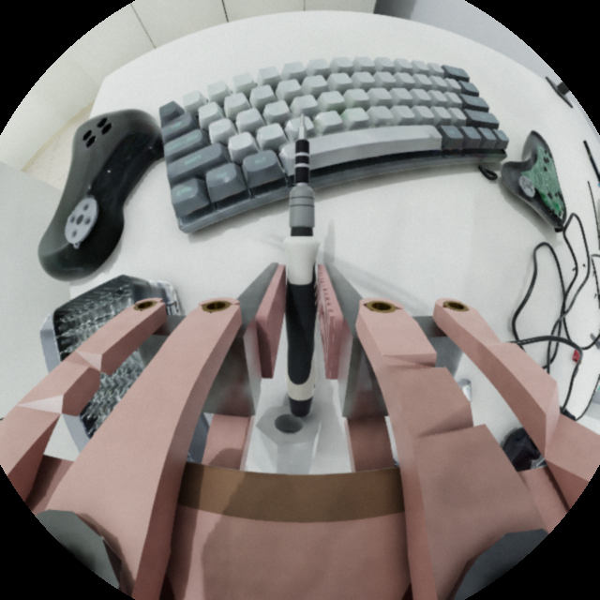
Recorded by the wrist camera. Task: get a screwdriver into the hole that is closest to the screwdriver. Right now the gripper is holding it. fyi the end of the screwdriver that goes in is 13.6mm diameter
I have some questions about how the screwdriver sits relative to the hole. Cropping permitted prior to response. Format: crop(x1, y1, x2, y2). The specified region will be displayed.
crop(240, 310, 390, 460)
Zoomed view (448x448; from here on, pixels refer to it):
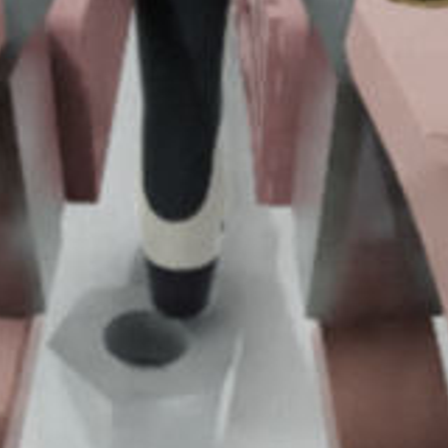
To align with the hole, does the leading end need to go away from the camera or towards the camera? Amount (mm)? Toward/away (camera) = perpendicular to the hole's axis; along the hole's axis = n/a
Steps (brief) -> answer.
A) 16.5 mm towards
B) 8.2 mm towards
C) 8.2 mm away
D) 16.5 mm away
Leading end at (181, 308), hole at (146, 337)
Gap along the axis ≈ 1.1 mm
Pushed straight in, it lands at (180, 312)
Its miss has a component of 27.9 px away from the camera
Scale that way ≈ 3.41 px/mm
Offset = 27.9 / 3.41 = 8.2 mm
=> B
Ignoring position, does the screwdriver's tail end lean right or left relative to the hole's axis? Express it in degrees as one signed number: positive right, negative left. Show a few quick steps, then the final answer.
Leading end at (181, 308)
50 mm back along its center line: (182, 66)
If it were straight, that would be at (205, 65)
The difference has a component of 22.8 px left
At about 6.28 px/mm, that's 22.8 / 6.28 = 3.6 mm
Its tail end leans asin(3.6 / 50) = 4° that way, so its leading end points right
=> -4
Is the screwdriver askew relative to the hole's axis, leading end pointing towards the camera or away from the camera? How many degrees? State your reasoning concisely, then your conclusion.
If it were straight, the screwdriver would be seen about 50° from end-on
It's seen about 49° from end-on
Its tail end leans 50 - 49 = 1° towards the camera, so its leading end points away from the camera
=> 1 degree away
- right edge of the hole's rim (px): (191, 341)
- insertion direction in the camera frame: [-0.08, 0.97, 0.21]
